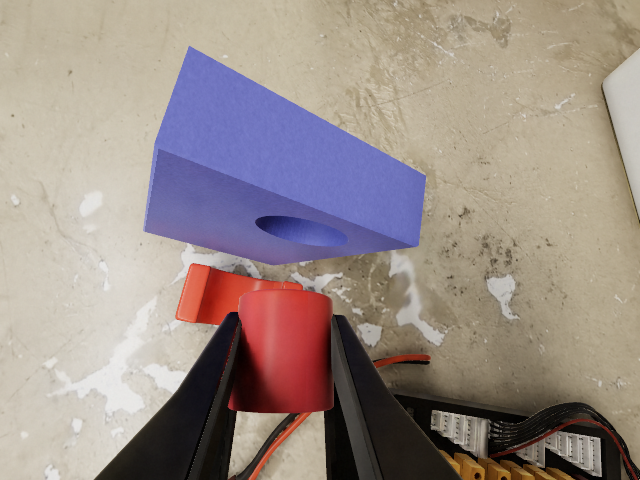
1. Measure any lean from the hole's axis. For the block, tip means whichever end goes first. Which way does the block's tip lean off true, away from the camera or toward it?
Away
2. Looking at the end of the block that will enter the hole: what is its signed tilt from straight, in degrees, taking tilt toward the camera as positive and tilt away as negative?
-10°
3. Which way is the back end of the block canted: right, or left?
It's canted right.
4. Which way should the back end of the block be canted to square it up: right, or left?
It should be canted left.
